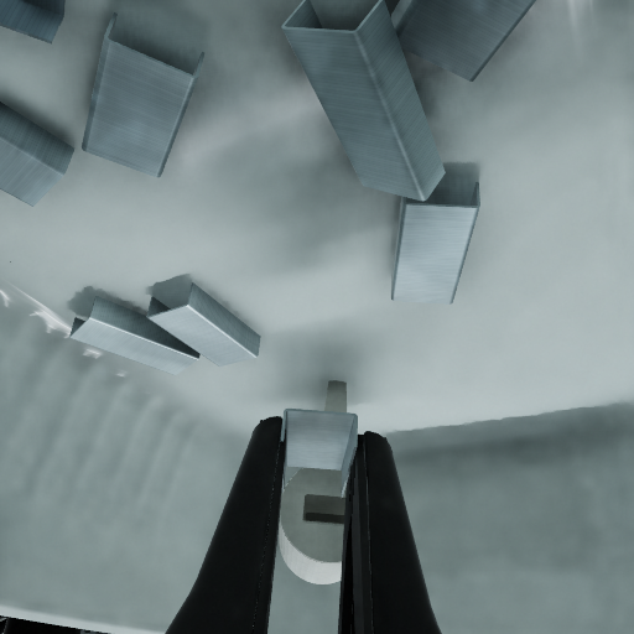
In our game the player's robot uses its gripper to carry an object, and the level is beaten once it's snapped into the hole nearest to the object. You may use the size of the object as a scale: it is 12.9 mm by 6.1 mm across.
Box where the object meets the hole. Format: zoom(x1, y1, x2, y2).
zoom(220, 380, 420, 580)
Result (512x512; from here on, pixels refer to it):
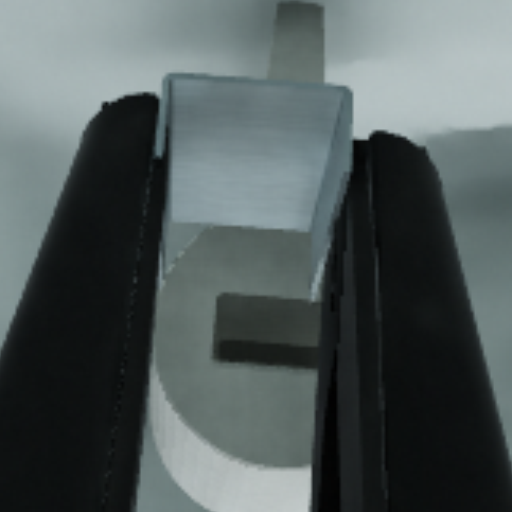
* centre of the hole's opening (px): (282, 331)
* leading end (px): (238, 256)
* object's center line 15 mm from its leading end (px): (246, 194)
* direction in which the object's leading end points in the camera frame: [-0.05, 0.53, 0.84]
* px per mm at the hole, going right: 10.1
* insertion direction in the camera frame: [-0.06, 0.53, 0.85]
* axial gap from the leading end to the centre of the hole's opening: 29 mm
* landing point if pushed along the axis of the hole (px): (222, 346)
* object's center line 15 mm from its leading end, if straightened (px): (248, 195)
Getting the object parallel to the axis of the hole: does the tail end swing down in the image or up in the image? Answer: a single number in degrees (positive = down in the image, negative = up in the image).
0
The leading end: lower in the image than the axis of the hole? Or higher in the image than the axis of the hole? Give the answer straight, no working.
lower
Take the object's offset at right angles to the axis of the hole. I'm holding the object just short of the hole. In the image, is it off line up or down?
down
